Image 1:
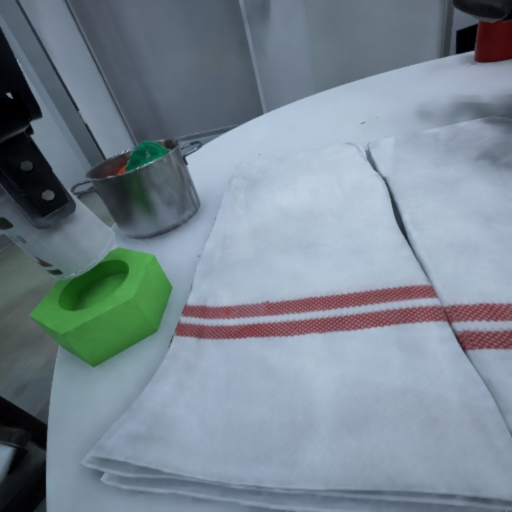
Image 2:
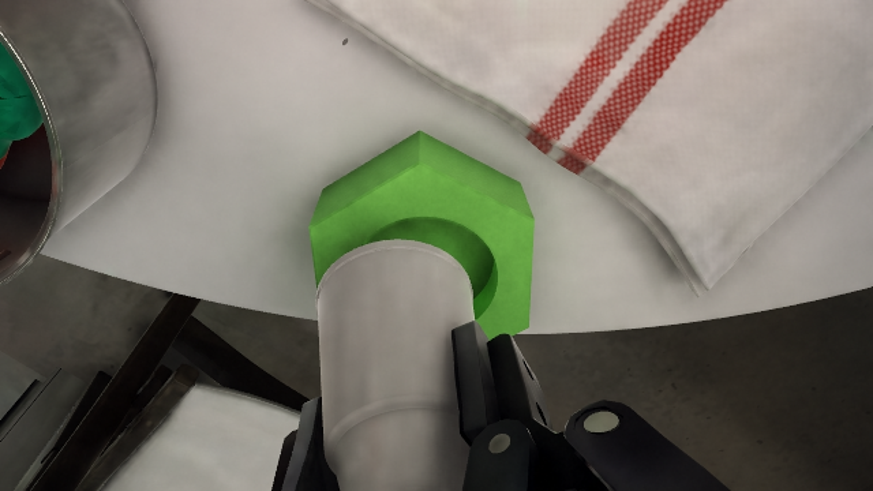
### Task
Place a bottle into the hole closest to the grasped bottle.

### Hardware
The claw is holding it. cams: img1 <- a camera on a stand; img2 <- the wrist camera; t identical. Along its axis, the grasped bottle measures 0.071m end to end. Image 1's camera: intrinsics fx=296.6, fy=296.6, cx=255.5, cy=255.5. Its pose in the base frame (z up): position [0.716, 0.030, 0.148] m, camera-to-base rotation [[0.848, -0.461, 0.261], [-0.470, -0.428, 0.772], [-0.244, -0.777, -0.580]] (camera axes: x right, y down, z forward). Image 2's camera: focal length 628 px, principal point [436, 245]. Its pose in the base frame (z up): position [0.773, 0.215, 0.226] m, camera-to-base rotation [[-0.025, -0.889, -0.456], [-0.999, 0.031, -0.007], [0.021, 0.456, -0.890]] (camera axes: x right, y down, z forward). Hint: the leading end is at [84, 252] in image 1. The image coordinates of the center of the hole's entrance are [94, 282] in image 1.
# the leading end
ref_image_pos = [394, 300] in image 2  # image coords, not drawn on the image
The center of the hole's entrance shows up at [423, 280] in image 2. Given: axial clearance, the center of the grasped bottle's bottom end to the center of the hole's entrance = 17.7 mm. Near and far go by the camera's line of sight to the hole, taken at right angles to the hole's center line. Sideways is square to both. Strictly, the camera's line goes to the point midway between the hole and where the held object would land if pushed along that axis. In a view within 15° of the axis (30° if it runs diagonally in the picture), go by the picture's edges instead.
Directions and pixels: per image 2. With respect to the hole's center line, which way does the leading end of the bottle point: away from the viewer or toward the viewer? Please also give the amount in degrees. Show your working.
If it were straight, the bottle would be seen about 32° from end-on
It's seen about 39° from end-on
Its tail end leans 39 - 32 = 7° away from the viewer, so its leading end points toward the viewer
Answer: toward, 7°
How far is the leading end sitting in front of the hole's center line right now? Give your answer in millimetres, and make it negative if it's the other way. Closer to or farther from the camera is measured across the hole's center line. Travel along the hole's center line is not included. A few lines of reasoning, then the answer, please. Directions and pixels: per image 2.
Image 2: leading end at [394, 300], hole at [423, 280]
Image 1: leading end at [84, 252], hole at [94, 282]
Let g be the gap along the axis, d the offset away from image 2's camera, and s the offset to the right in image 2
s ≈ -8.8 mm
In image 2 it looks 5.7 mm out along the axis: 0.5 g + 0.86 d + 0.04 s = 5.7
In image 1 it looks 19.1 mm out along the axis: 0.89 g + 0.14 d - 0.43 s = 19.1
Solving: g = 17.7 mm, d = -3.3 mm
Answer: 3.3
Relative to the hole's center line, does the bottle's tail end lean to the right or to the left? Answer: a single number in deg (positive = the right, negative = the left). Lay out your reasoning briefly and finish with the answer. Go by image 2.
Leading end at [394, 300]
50 mm back along its center line: [404, 437]
If it were straight, that would be at [386, 418]
The difference has a component of 18.7 px to the right
At about 4.4 px/mm, that's 18.7 / 4.4 = 4.2 mm
Its tail end leans asin(4.2 / 50) = 5° that way, so its leading end points to the left
Answer: 5
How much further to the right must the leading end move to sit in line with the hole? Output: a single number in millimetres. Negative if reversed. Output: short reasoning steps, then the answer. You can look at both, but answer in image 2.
Leading end at [394, 300], hole at [423, 280]
Gap along the axis ≈ 17.7 mm
Pushed straight in, it lands at [397, 270]
Its miss has a component of 27.2 px to the left
Scale that way ≈ 3.11 px/mm
Offset = 27.2 / 3.11 = 8.7 mm
Answer: 8.7
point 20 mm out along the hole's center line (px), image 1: [76, 258]
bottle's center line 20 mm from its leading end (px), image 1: [60, 229]
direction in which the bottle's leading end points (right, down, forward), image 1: [0.31, 0.68, 0.67]
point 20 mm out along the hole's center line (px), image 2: [424, 314]
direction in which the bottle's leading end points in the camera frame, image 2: [-0.10, -0.56, 0.82]
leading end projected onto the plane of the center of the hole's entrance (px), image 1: [99, 273]
